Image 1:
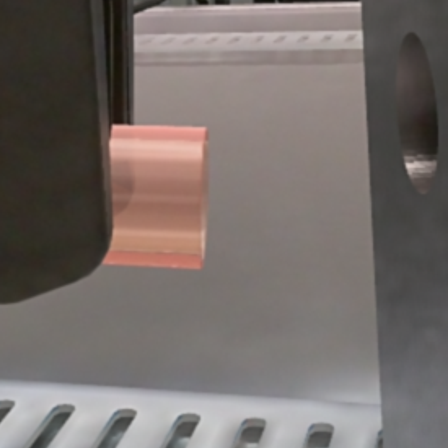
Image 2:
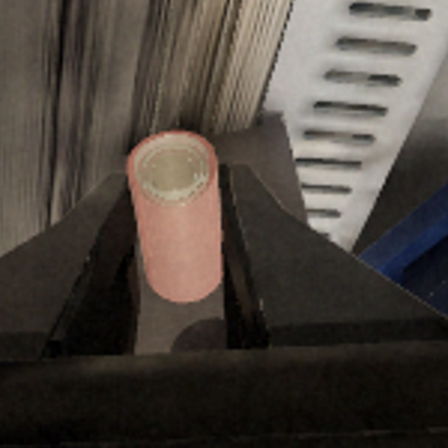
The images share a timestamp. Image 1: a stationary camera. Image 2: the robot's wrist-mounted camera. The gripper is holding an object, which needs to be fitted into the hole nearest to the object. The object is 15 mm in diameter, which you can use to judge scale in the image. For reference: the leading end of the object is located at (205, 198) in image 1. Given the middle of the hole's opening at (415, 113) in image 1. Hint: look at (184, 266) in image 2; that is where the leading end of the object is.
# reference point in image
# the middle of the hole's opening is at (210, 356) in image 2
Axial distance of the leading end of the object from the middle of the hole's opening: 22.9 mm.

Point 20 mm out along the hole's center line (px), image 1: (227, 129)
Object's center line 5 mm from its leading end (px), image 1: (157, 196)
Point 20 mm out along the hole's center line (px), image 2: (191, 307)
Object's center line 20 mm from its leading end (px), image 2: (178, 212)
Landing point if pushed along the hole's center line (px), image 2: (206, 324)
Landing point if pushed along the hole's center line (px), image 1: (418, 179)

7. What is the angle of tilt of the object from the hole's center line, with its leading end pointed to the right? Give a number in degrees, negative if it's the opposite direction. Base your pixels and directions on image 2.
-6

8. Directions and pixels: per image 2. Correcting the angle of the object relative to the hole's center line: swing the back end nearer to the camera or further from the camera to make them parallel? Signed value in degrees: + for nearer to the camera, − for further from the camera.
-7

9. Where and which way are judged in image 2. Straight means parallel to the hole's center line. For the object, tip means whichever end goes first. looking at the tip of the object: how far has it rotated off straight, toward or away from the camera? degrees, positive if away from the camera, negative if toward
+7°

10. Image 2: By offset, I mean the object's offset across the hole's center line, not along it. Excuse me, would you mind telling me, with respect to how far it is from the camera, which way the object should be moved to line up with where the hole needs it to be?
Nearer the camera

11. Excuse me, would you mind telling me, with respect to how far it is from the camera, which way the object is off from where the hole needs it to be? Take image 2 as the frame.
Too far from the camera
